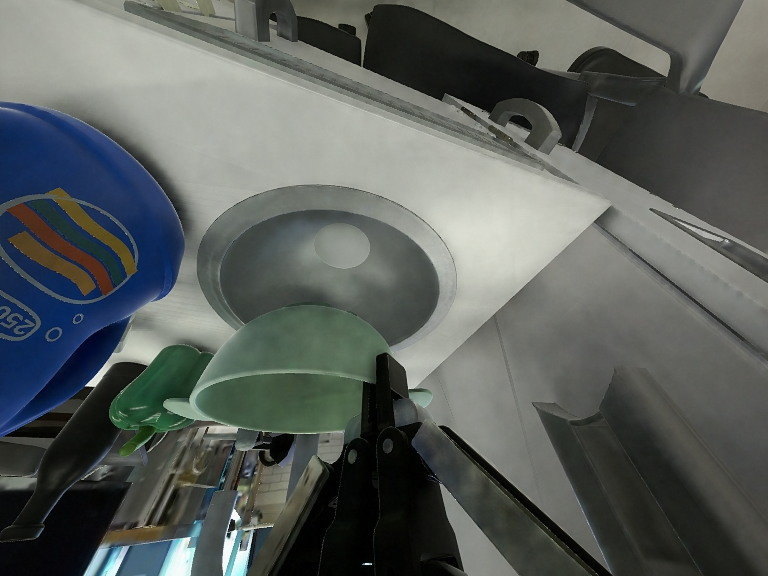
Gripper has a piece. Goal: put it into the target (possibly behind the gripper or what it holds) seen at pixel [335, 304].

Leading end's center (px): [319, 330]
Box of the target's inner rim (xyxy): [220, 210, 438, 353]
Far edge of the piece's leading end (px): [317, 352]
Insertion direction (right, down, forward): [-0.06, -0.73, 0.68]
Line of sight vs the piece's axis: 59°
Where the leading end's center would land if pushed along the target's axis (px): [319, 328]

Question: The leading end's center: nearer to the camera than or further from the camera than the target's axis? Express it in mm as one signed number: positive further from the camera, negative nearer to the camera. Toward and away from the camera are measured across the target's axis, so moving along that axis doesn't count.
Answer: +30

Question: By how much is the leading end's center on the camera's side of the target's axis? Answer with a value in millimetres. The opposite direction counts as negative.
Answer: -30
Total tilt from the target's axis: 1°
